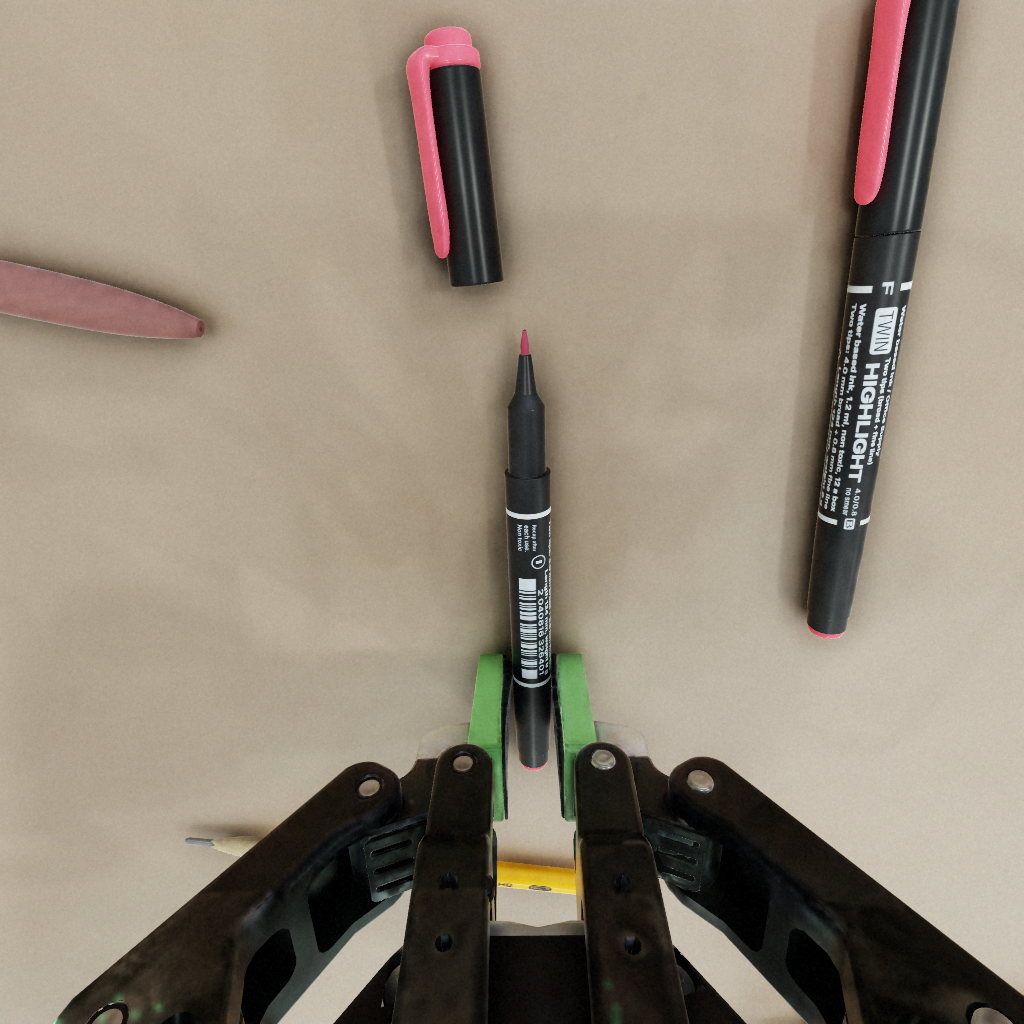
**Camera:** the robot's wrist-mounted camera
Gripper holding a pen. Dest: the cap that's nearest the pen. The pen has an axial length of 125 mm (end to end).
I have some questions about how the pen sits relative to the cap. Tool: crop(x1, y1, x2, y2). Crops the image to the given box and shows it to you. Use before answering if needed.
crop(380, 240, 610, 470)
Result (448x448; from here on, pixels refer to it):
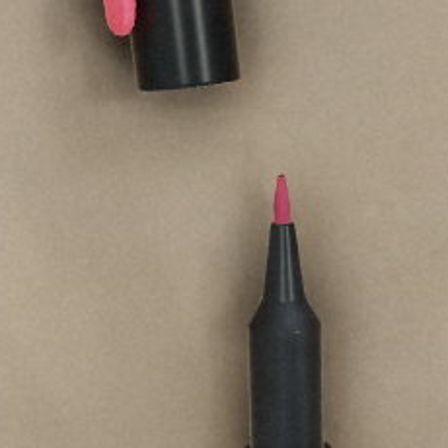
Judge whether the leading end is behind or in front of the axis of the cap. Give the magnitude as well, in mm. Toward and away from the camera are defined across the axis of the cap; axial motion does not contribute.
Hard to tell from this view: somewhere between 5.0 mm in front and 9.0 mm behind. A closer look or another angle would help.
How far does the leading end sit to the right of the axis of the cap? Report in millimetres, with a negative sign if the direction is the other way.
8.6
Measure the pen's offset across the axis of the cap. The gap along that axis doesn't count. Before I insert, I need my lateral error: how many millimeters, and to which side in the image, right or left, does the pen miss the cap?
8.6 mm, right
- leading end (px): [281, 174]
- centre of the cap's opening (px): [189, 85]
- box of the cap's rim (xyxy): [147, 80, 231, 90]
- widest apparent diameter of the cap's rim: 85 px
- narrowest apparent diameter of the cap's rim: 4 px
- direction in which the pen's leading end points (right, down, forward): [-0.03, -0.91, -0.42]
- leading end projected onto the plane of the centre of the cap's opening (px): [272, 75]
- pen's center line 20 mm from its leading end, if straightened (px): [297, 354]
